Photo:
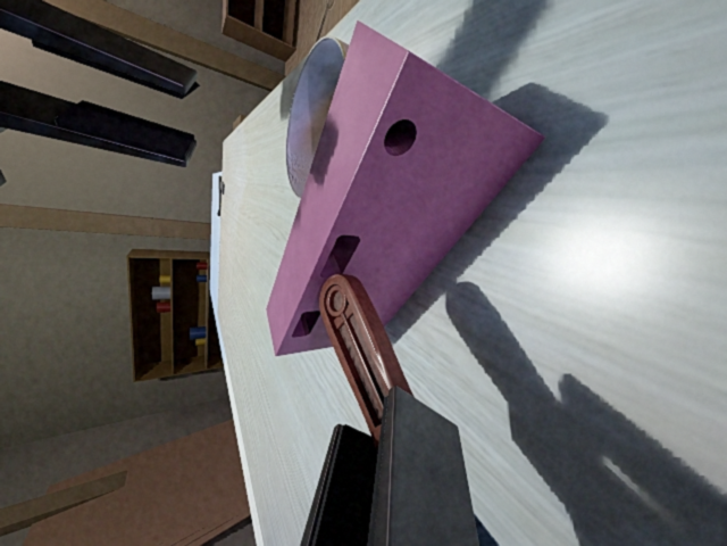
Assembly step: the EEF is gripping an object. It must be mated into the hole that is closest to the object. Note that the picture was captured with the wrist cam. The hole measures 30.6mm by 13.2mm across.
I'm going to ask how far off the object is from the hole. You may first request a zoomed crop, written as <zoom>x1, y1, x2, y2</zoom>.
<zoom>230, 200, 450, 420</zoom>
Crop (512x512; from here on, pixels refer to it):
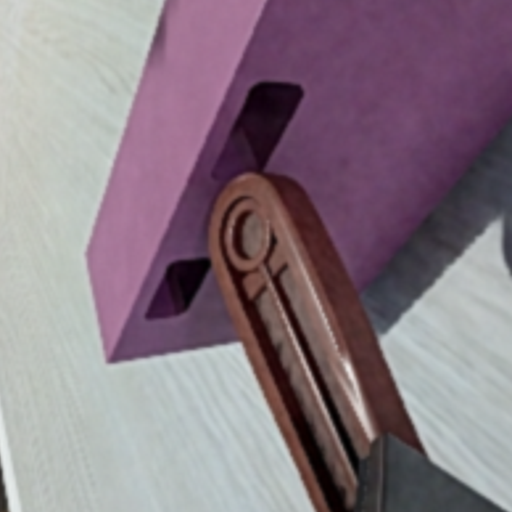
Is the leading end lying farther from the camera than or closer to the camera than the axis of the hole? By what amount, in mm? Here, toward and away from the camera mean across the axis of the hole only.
farther, 12.0 mm
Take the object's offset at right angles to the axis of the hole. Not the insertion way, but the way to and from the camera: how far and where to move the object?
12.0 mm closer to the camera
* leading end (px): [240, 187]
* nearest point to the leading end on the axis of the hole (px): [260, 144]
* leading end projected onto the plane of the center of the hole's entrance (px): [236, 177]
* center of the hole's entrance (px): [256, 134]
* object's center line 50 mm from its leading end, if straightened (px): [319, 389]
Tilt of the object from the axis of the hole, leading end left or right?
left
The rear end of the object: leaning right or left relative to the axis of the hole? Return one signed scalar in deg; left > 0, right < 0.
-2
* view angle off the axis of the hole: 51°
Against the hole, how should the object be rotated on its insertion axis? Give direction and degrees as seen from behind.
Anticlockwise 12°
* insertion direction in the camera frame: [-0.37, -0.74, 0.56]
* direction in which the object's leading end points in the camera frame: [-0.40, -0.75, 0.52]
